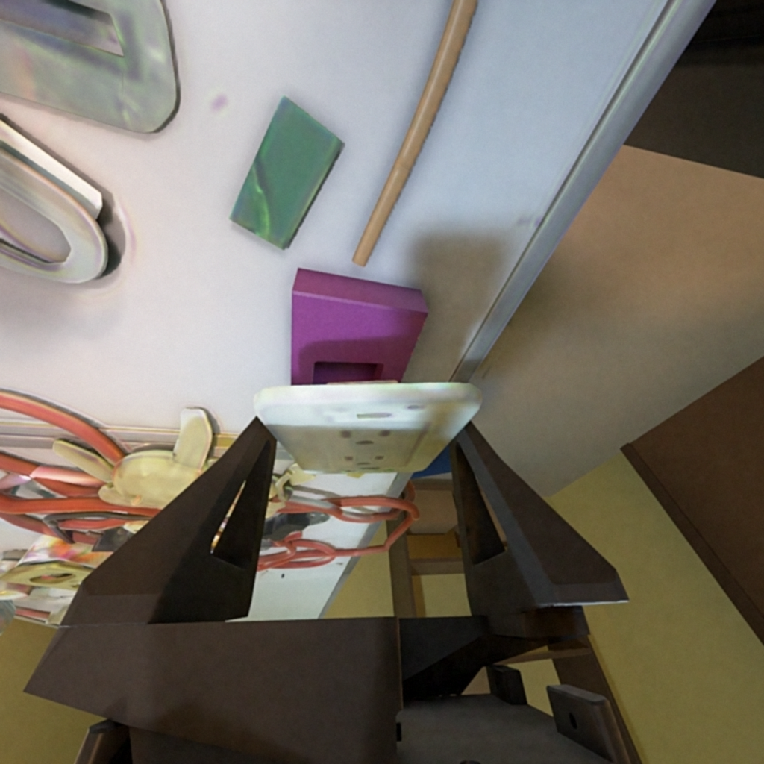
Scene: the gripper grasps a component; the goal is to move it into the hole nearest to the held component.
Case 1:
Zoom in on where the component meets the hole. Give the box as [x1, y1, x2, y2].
[240, 270, 470, 500]
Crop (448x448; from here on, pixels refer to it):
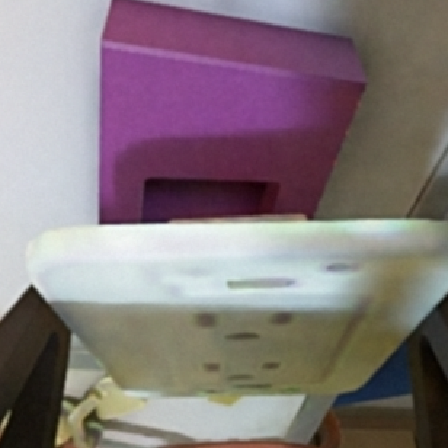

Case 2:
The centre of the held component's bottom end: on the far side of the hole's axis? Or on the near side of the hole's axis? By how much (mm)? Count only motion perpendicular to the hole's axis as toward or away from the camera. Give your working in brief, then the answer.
Leading end at (237, 267), hole at (197, 255)
Gap along the axis ≈ 9.6 mm
Pushed straight in, it lands at (236, 241)
Its miss has a component of 14.0 px to the near side
Scale that way ≈ 2.24 px/mm
Offset = 14.0 / 2.24 = 6.2 mm
Answer: 6.2 mm to the near side

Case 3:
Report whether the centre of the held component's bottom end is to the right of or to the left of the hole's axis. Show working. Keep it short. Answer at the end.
Leading end at (237, 267), hole at (197, 255)
Gap along the axis ≈ 9.6 mm
Pushed straight in, it lands at (236, 241)
Its miss has a component of 39.6 px right
Scale that way ≈ 3.45 px/mm
Offset = 39.6 / 3.45 = 11.5 mm
Answer: right

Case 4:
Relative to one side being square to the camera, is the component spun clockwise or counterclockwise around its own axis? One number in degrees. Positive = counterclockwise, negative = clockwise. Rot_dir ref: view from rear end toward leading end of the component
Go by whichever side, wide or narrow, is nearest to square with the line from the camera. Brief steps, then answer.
Across its leading end, its midline runs from (177, 266) to (297, 268)
Square to the camera, that would run from (177, 265) to (297, 269)
So it's rolled about 2° counterclockwise
Answer: +2

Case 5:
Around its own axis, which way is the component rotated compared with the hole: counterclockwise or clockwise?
counterclockwise

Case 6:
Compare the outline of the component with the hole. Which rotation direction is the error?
Counterclockwise

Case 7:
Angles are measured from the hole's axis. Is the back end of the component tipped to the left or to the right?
left

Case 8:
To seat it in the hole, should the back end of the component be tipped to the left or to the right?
right

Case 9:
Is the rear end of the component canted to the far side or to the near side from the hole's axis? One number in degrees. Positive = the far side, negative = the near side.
+14

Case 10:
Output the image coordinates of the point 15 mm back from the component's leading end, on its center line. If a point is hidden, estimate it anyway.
(236, 319)

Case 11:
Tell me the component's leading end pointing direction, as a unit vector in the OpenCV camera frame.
[0.00, -0.87, 0.49]

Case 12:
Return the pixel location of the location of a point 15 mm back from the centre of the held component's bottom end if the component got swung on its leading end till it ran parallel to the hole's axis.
(239, 312)

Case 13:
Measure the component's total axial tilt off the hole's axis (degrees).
15
